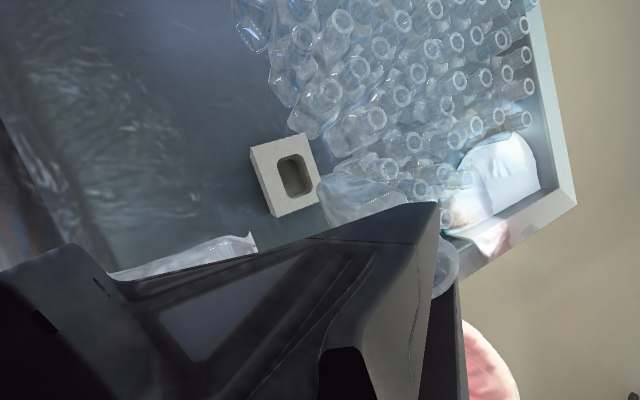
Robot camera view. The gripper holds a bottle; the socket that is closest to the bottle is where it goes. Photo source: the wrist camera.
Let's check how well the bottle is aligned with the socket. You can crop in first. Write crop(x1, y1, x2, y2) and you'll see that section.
crop(250, 130, 390, 270)
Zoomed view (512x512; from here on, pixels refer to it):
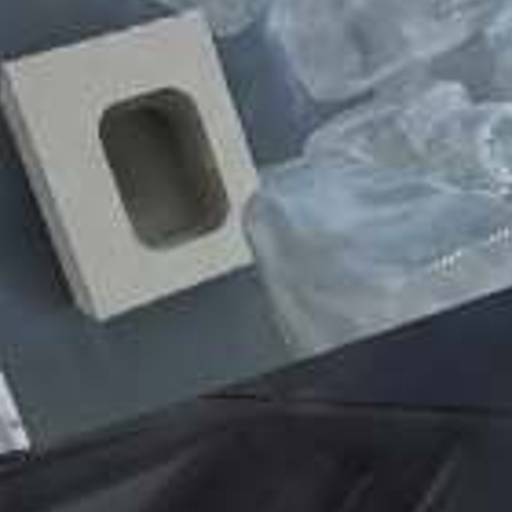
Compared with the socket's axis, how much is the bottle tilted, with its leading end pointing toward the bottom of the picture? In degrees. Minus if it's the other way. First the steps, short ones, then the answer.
Leading end at (326, 262)
30 mm back along its center line: (393, 313)
If it were straight, that would be at (416, 268)
The difference has a component of 44.8 px toward the bottom of the picture
At about 7.51 px/mm, that's 44.8 / 7.51 = 6.0 mm
Its tail end leans asin(6.0 / 30) = 12° that way, so its leading end points toward the top of the picture
So: -12
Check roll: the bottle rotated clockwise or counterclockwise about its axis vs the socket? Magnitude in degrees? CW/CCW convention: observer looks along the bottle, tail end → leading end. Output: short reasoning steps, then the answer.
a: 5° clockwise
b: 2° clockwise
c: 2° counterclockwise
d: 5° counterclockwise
Across its leading end, its midline runs from (265, 289) to (385, 236)
Matched to the socket, that would run from (264, 284) to (386, 241)
So it's rolled about 5° counterclockwise
So: d
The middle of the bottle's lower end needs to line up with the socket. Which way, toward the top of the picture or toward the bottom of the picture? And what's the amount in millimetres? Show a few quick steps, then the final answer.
Leading end at (326, 262), socket at (165, 169)
Gap along the axis ≈ 59.8 mm
Pushed straight in, it lands at (226, 255)
Its miss has a component of 86.1 px toward the bottom of the picture
Scale that way ≈ 4.22 px/mm
Offset = 86.1 / 4.22 = 20.4 mm
So: 20.4 mm up
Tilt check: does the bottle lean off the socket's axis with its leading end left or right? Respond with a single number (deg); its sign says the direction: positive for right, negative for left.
6
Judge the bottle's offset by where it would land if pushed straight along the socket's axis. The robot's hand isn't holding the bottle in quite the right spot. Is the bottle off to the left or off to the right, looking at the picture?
It's off to the right.
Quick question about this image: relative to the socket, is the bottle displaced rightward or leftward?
It's displaced rightward.
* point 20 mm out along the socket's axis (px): (185, 160)
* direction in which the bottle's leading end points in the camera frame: [-0.21, -0.22, 0.95]
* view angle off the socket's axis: 13°
